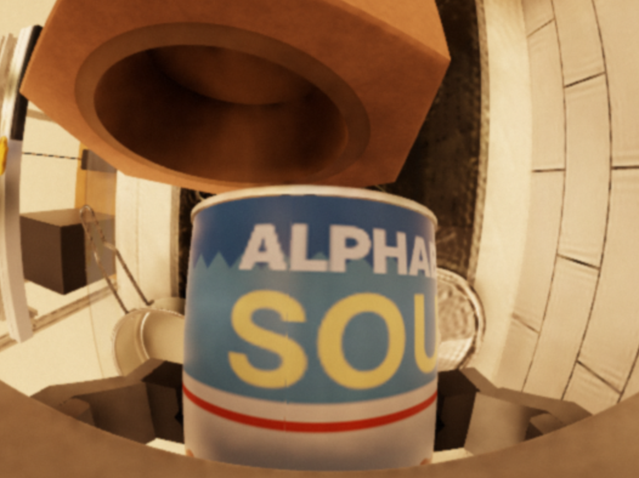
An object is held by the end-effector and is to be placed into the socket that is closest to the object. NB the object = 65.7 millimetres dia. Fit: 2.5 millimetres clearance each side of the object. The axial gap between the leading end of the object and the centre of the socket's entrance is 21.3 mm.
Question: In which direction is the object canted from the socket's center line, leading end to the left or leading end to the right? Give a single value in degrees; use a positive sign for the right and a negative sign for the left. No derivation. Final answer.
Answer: -1
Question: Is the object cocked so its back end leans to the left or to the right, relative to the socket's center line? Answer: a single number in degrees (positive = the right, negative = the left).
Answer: 1
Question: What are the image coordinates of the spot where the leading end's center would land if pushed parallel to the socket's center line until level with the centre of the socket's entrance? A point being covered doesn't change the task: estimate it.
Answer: [317, 158]
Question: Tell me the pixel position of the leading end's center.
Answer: [313, 228]
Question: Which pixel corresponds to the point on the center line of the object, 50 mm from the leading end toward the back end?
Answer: [309, 411]
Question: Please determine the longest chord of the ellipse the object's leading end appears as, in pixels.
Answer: 244 px
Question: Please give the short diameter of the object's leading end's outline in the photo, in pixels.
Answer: 67 px
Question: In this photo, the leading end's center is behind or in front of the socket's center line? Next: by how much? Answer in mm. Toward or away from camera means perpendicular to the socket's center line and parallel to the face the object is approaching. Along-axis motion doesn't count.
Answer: behind, 5.9 mm
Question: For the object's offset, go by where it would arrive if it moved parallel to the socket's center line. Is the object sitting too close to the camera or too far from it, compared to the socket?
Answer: Too far
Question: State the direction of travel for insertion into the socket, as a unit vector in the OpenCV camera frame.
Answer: [0.04, -0.95, 0.32]
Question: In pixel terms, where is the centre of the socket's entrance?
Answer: [216, 136]
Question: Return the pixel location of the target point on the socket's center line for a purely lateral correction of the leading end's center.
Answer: [202, 211]
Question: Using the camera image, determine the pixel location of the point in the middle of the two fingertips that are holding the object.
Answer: [310, 395]
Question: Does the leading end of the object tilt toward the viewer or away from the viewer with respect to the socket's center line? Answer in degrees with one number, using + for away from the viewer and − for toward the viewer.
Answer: 2
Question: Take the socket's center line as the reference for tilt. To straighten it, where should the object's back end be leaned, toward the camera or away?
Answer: It should be leaned away from the camera.
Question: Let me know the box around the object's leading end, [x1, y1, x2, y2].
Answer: [192, 183, 436, 250]
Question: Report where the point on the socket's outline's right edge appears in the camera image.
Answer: [342, 152]
